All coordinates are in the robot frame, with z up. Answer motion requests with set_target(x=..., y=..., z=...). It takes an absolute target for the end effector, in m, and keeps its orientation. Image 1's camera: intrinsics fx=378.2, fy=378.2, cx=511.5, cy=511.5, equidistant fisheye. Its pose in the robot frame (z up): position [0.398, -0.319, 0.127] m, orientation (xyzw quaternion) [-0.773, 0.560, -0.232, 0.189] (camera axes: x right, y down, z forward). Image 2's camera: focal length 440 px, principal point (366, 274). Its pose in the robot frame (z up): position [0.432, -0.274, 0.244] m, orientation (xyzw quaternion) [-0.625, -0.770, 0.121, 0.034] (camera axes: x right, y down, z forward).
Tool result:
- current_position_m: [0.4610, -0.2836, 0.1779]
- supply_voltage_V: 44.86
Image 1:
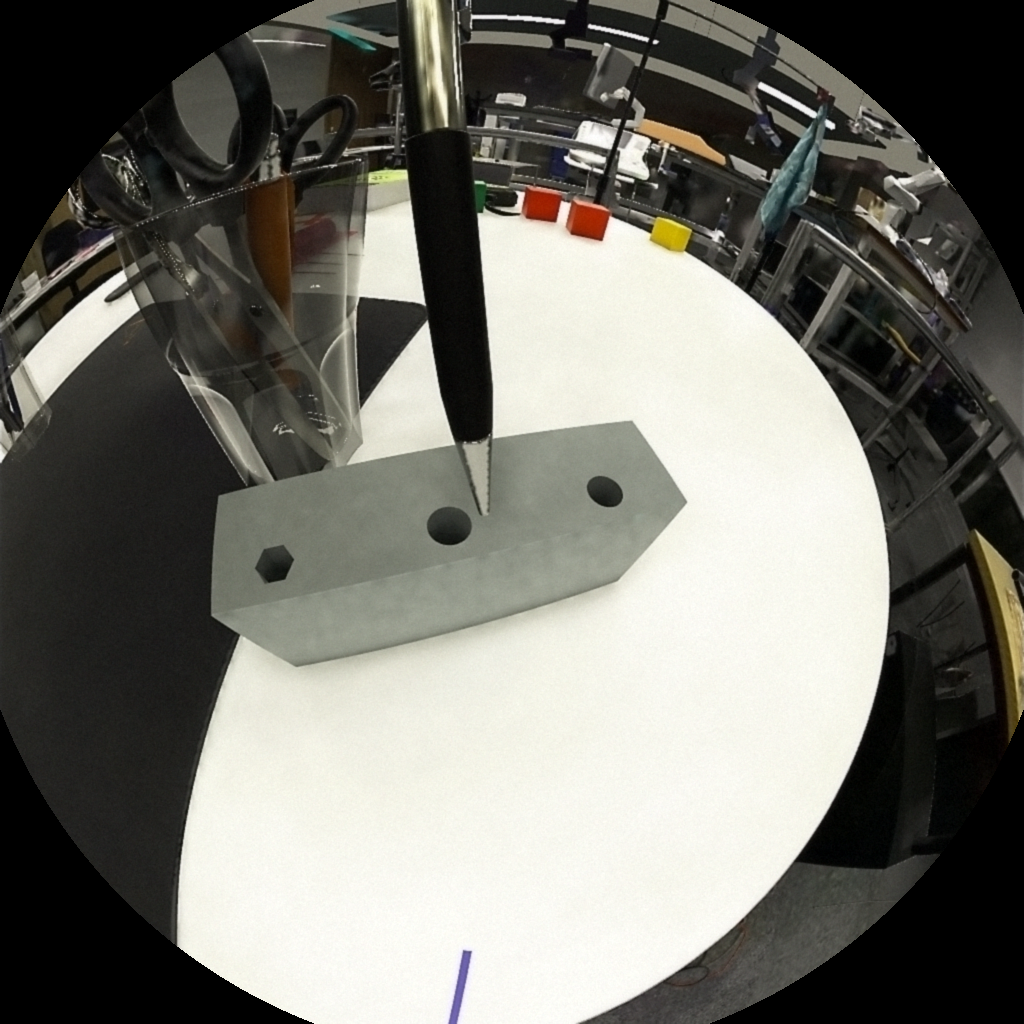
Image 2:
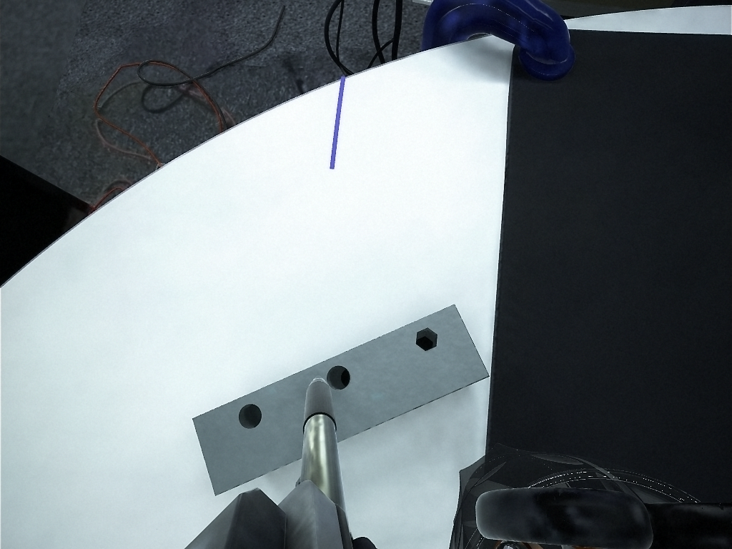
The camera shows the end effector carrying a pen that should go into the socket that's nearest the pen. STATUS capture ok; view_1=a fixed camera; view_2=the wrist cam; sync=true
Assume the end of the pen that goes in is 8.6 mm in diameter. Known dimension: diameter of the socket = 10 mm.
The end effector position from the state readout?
[0.4610, -0.2836, 0.1779]

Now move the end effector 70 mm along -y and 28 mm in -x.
set_target(x=0.4330, y=-0.3536, z=0.1779)

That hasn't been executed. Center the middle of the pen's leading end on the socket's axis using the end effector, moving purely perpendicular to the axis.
set_target(x=0.4593, y=-0.2765, z=0.1779)
